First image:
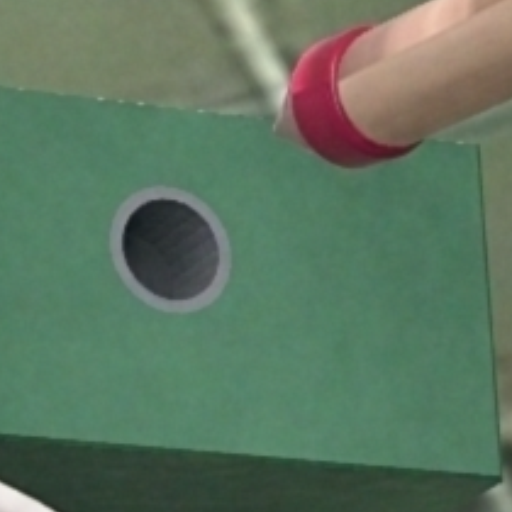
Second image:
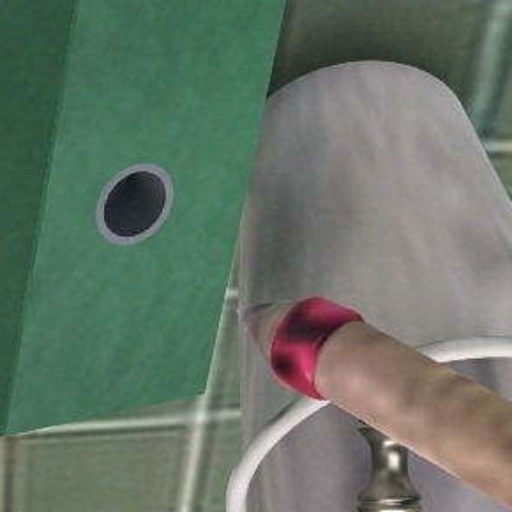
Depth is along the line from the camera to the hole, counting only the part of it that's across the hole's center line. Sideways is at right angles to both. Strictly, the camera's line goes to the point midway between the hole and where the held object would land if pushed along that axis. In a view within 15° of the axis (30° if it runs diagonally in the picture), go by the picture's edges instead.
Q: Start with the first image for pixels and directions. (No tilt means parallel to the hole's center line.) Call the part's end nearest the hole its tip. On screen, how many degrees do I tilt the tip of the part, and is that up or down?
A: 6.3°, down

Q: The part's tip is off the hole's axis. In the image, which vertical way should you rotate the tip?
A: Down

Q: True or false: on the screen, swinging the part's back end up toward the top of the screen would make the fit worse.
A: False

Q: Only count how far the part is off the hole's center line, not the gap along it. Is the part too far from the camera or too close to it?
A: Too close to the camera, by 1.4 mm.

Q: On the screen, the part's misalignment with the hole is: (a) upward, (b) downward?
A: (a) upward

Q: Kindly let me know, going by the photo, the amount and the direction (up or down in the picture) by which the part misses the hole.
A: Up, 3.1 mm

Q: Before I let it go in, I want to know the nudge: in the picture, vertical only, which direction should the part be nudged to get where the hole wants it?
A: Down
